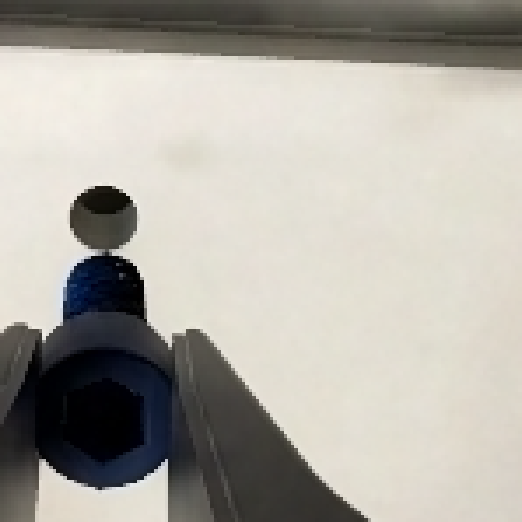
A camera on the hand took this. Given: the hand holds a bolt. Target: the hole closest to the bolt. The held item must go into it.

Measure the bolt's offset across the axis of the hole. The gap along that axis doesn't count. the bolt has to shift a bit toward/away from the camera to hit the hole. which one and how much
away, 4.4 mm
